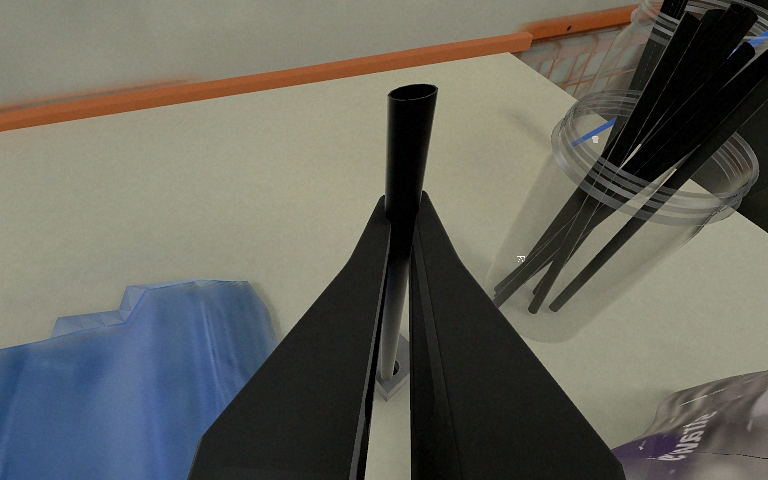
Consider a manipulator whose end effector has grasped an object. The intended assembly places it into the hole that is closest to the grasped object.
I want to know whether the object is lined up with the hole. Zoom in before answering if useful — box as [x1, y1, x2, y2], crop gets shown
[340, 330, 440, 430]
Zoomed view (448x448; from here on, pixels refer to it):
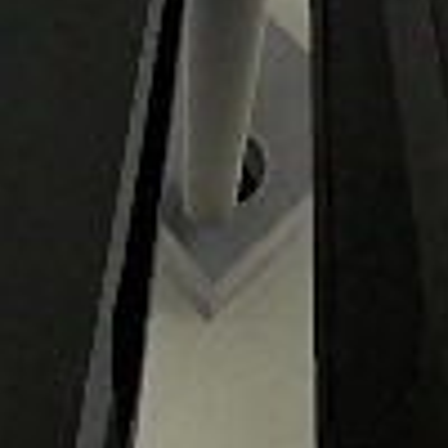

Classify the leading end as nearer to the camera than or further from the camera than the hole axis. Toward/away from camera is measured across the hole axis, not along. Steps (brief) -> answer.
Leading end at (209, 201), hole at (227, 165)
Gap along the axis ≈ 5.9 mm
Pushed straight in, it lands at (207, 212)
Its miss has a component of 50.4 px nearer to the camera
Scale that way ≈ 6.07 px/mm
Offset = 50.4 / 6.07 = 8.3 mm
Answer: nearer

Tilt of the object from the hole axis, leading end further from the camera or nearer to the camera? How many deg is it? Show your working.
If it were straight, the object would be seen about 17° from end-on
It's seen about 12° from end-on
Its top leans 17 - 12 = 5° nearer to the camera, so its leading end points further from the camera
Answer: 5 degrees further

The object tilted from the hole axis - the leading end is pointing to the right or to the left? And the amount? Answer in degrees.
1 degree right

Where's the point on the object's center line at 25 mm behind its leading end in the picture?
(212, 165)

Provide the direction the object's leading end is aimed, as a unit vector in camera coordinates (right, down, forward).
[-0.01, 0.53, 0.85]

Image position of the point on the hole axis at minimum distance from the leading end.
(229, 153)
